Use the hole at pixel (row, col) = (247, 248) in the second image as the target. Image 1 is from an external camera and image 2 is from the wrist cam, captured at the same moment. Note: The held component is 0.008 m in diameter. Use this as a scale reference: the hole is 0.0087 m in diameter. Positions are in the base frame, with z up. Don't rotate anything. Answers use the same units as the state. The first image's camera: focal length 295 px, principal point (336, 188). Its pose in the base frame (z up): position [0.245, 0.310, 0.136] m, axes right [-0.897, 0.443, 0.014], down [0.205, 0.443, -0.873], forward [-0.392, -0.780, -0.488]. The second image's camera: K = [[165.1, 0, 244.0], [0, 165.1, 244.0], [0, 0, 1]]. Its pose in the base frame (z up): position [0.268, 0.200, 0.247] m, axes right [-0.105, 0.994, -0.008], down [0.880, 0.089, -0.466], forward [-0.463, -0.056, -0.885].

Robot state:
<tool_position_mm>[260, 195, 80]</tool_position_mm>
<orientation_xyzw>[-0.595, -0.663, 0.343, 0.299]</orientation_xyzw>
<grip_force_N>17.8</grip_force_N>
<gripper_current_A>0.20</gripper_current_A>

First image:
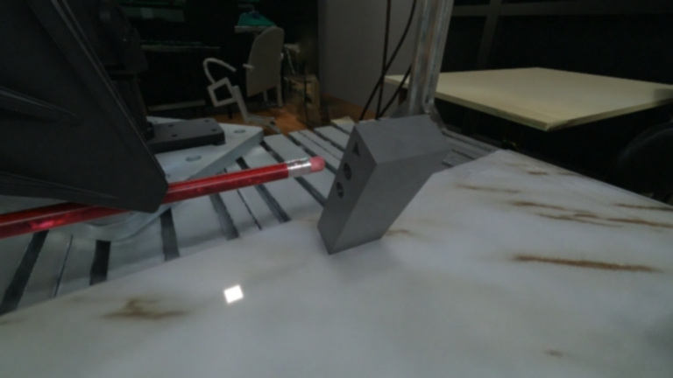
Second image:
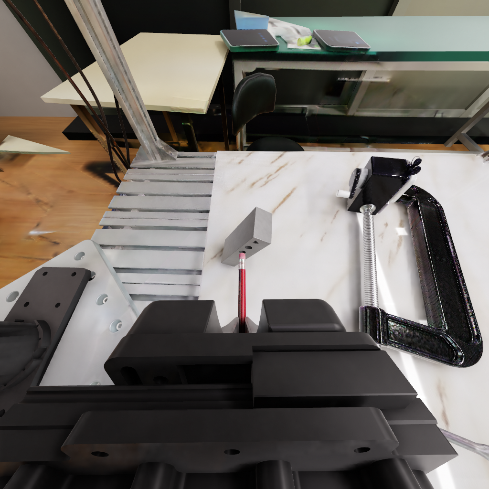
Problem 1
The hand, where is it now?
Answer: [260, 195, 80]
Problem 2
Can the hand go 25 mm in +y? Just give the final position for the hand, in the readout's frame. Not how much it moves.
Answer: [260, 220, 80]
